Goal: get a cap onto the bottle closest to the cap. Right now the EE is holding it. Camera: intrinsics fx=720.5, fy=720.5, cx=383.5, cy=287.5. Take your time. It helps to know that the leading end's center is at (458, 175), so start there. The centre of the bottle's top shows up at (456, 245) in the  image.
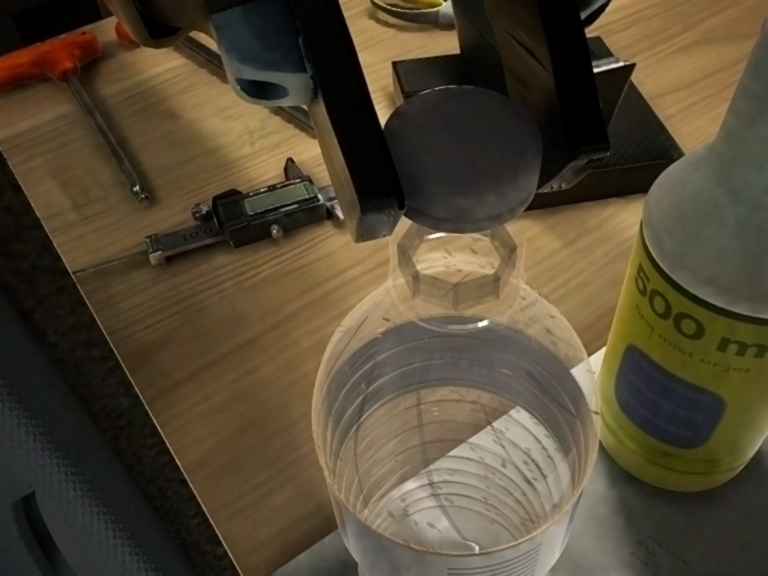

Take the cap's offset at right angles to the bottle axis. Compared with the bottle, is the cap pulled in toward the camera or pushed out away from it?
Pushed out

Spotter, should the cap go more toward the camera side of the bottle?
Yes

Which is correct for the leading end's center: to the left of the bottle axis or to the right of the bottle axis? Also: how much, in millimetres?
0 mm

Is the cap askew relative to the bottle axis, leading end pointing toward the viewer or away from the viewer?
away

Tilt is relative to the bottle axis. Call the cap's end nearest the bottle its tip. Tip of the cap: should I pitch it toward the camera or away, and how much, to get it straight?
Toward, 6°

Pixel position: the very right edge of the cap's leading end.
(536, 178)

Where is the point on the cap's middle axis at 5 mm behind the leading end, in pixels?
(460, 154)

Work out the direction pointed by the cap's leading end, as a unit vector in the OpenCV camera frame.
[0.03, 0.58, 0.81]

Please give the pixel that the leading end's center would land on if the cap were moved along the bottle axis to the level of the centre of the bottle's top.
(457, 227)
